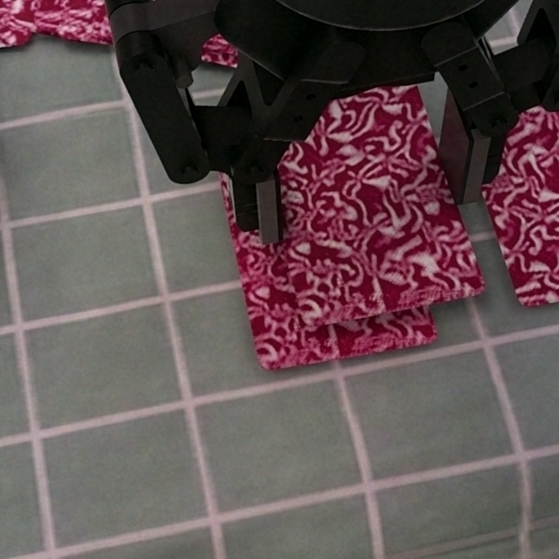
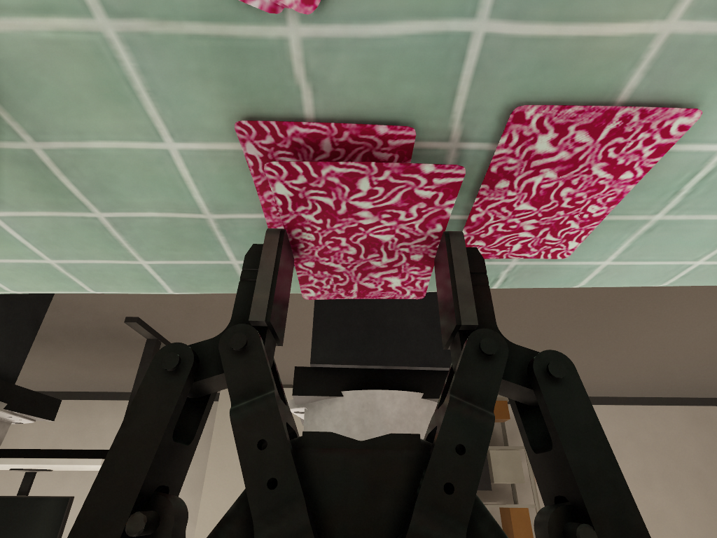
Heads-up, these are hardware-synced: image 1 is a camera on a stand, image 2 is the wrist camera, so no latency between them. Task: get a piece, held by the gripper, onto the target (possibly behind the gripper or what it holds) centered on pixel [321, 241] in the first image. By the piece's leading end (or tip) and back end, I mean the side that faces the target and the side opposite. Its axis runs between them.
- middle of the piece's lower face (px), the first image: (361, 197)
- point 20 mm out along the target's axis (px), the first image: (323, 208)
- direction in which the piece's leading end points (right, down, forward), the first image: [0.01, 0.49, 0.87]
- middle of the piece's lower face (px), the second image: (364, 242)
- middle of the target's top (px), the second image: (331, 209)
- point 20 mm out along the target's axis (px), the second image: (329, 251)
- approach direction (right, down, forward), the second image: [0.01, -0.87, 0.49]
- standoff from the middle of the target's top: 18.0 mm
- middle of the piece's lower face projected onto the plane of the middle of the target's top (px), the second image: (364, 204)
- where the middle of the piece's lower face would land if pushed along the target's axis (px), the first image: (358, 226)
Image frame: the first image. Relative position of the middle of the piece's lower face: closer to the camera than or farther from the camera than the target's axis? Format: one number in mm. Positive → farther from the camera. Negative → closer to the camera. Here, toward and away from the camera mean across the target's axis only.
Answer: +6.5
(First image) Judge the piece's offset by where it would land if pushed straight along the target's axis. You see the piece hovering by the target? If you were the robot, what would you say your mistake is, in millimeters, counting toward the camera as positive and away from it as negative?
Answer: -6.5 mm
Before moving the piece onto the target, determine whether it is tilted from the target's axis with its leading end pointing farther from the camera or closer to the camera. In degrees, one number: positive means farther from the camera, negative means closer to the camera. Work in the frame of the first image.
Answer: 0
